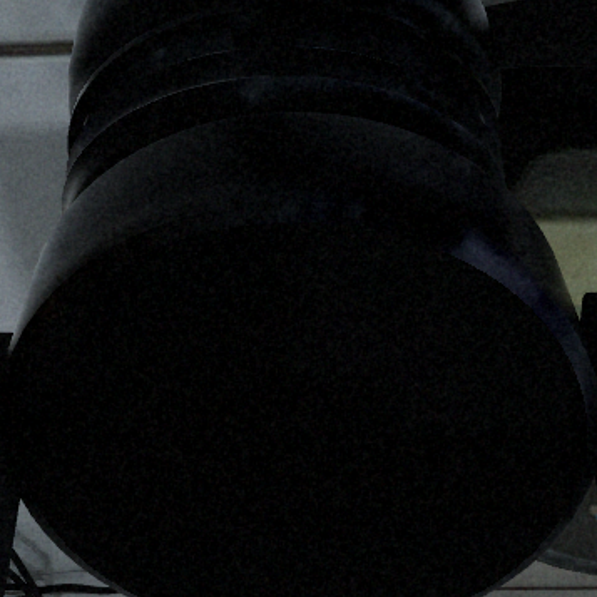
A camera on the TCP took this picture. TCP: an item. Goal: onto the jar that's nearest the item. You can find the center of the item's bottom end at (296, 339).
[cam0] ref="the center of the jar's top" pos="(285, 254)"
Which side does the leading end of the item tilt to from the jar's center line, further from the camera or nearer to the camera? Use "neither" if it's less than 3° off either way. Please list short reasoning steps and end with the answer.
If it were straight, the item would be seen about 62° from end-on
It's seen about 43° from end-on
Its back end leans 62 - 43 = 19° nearer to the camera, so its leading end points further from the camera
So: further

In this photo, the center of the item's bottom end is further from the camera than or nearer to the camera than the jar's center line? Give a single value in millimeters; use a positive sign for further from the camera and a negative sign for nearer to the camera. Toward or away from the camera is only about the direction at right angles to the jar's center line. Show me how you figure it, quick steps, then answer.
Leading end at (296, 339), jar at (285, 254)
Gap along the axis ≈ 12.3 mm
Pushed straight on, it lands at (294, 251)
Its miss has a component of 3.5 px nearer to the camera
Scale that way ≈ 4.24 px/mm
Offset = 3.5 / 4.24 = 0.8 mm
So: -0.8

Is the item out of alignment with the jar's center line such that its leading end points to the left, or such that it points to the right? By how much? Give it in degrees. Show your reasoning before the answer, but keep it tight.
Leading end at (296, 339)
10 mm back along its center line: (297, 403)
If it were straight, that would be at (298, 420)
The difference has a component of 0.3 px to the left
At about 8.84 px/mm, that's 0.3 / 8.84 = 0.0 mm
Its back end leans asin(0.0 / 10) = 0° that way
So: 0°

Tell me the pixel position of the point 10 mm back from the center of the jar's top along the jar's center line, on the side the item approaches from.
(286, 325)

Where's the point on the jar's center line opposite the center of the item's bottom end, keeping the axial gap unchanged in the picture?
(286, 342)
